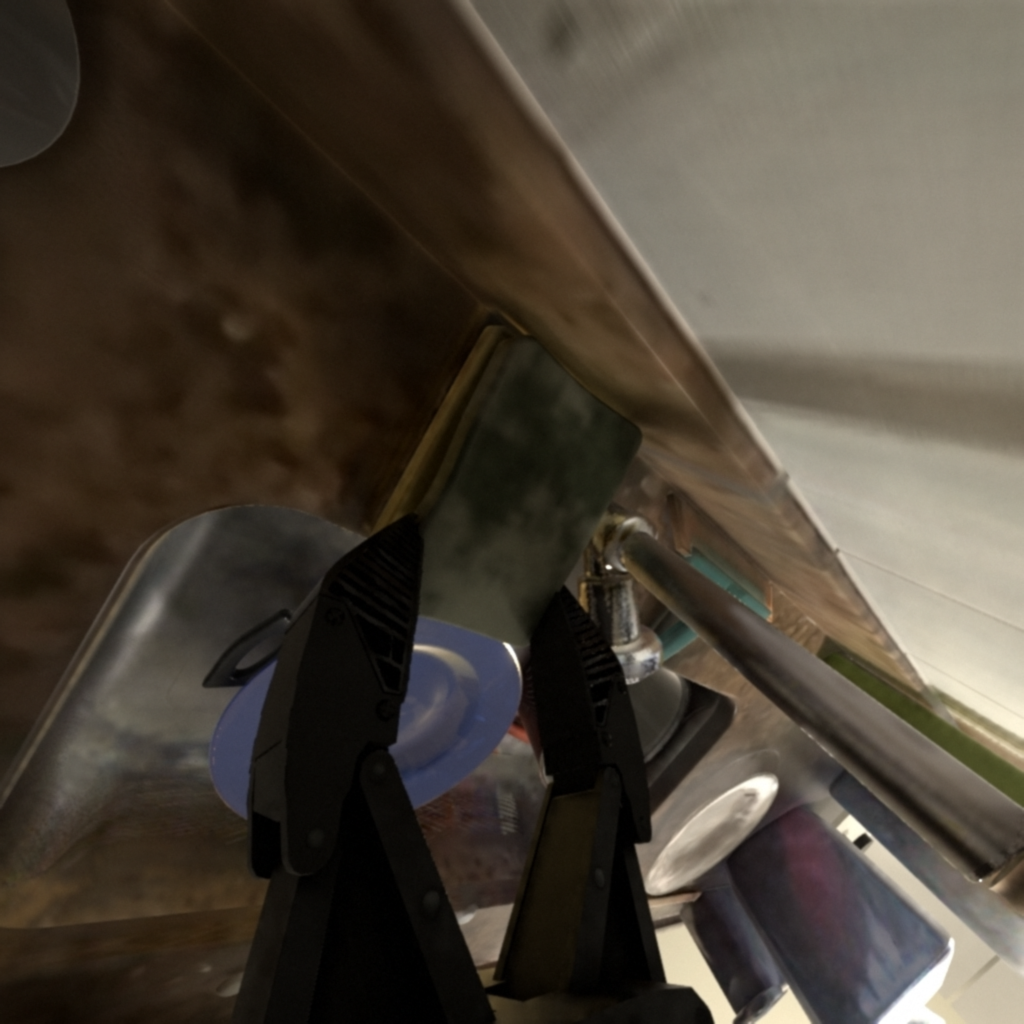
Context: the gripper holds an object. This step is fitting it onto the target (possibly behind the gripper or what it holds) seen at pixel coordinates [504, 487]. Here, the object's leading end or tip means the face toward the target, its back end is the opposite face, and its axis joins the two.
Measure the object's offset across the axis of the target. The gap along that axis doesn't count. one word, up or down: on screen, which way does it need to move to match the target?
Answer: up
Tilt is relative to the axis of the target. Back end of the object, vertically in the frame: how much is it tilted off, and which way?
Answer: 6.3°, up
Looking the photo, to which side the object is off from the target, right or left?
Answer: Left
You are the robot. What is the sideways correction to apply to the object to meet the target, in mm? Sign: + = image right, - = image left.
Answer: +3.6 mm
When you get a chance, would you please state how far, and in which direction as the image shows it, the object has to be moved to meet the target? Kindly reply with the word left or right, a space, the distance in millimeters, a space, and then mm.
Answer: right 3.6 mm
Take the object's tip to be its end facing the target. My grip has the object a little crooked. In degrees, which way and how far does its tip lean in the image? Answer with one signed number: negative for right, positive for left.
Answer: 3.1°
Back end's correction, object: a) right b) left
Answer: b
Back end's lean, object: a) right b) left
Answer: a
